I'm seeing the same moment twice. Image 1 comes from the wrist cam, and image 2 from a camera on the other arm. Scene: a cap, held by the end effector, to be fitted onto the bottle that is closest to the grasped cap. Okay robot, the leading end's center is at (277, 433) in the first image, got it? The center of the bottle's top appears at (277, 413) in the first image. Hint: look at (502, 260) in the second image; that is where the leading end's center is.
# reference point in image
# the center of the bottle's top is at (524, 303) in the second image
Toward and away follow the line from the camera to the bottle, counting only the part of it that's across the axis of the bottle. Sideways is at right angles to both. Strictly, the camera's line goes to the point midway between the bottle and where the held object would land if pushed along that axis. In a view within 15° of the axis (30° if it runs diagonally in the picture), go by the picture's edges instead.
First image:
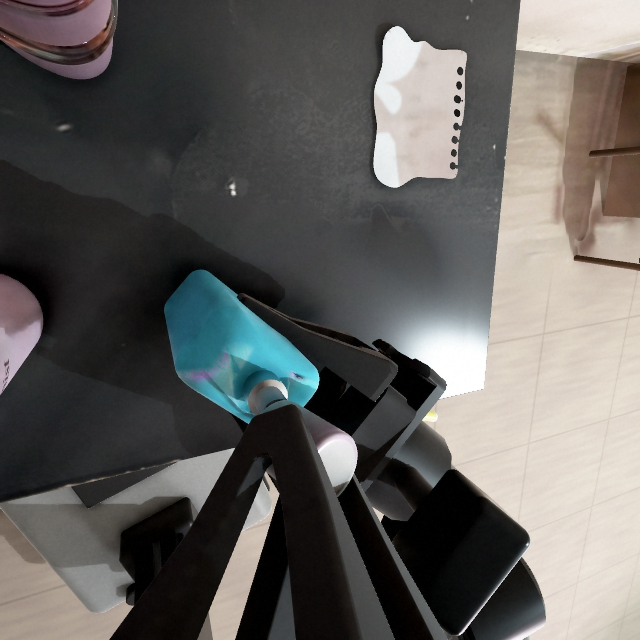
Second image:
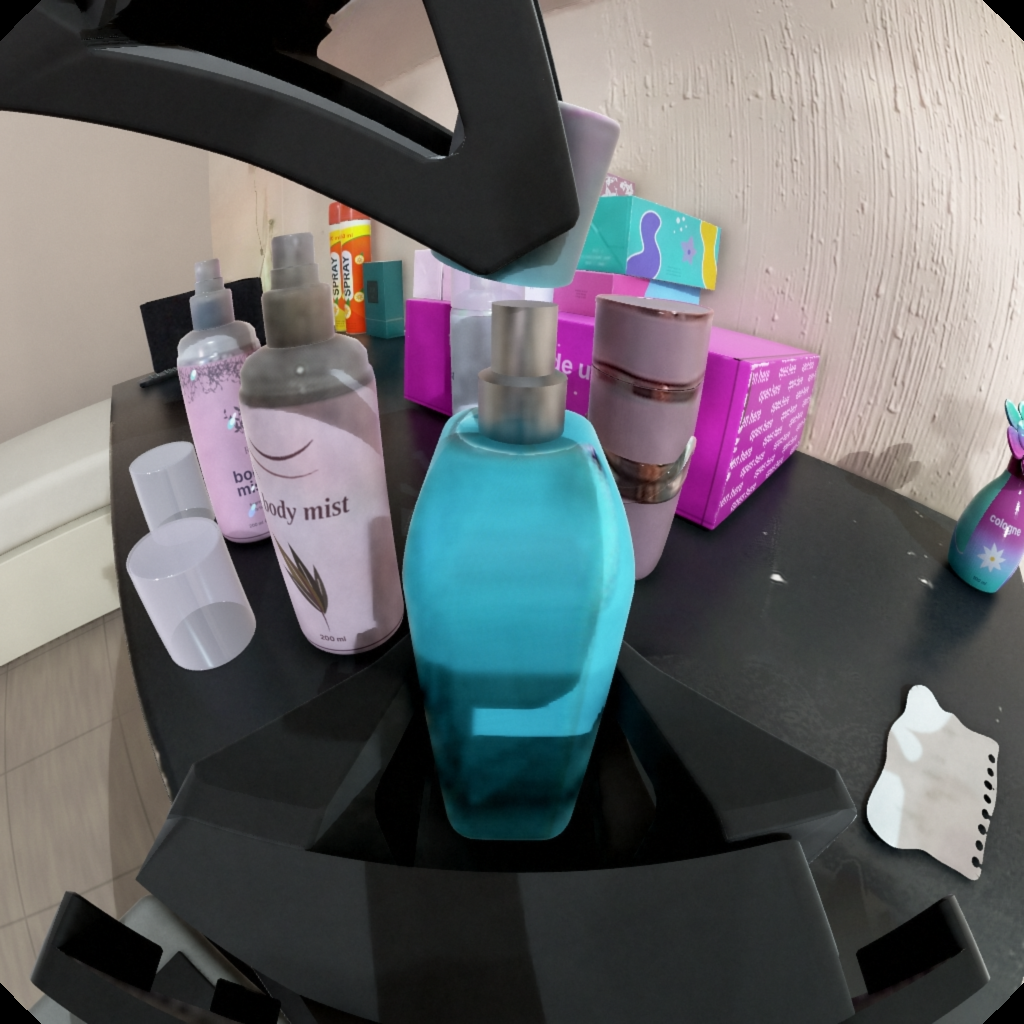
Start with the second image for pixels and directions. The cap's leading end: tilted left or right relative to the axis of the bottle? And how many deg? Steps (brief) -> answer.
Leading end at (502, 260)
10 mm back along its center line: (518, 196)
If it were straight, that would be at (503, 194)
The difference has a component of 15.4 px right
At about 7.17 px/mm, that's 15.4 / 7.17 = 2.1 mm
Its tail end leans asin(2.1 / 10) = 12° that way, so its leading end points left
Answer: 12° left
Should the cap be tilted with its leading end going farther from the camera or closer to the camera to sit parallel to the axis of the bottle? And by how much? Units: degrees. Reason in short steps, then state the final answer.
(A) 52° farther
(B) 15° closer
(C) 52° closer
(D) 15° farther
If it were straight, the cap would be seen about 89° from end-on
It's seen about 74° from end-on
Its tail end leans 89 - 74 = 15° closer to the camera, so its leading end points farther from the camera
Answer: B
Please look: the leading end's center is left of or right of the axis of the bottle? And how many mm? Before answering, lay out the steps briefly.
Leading end at (502, 260), bottle at (524, 303)
Gap along the axis ≈ 6.6 mm
Pushed straight on, it lands at (501, 303)
Its miss has a component of 22.9 px left
Scale that way ≈ 6.73 px/mm
Offset = 22.9 / 6.73 = 3.4 mm
Answer: 3.4 mm left
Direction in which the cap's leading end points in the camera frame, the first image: [-0.65, -0.22, 0.73]
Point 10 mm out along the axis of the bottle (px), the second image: (526, 238)
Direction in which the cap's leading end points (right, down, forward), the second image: [-0.23, 0.68, 0.70]
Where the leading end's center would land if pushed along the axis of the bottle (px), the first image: (271, 422)
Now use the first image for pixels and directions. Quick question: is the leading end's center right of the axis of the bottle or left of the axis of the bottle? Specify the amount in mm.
3.0 mm left
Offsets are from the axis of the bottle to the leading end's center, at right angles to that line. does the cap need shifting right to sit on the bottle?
yes
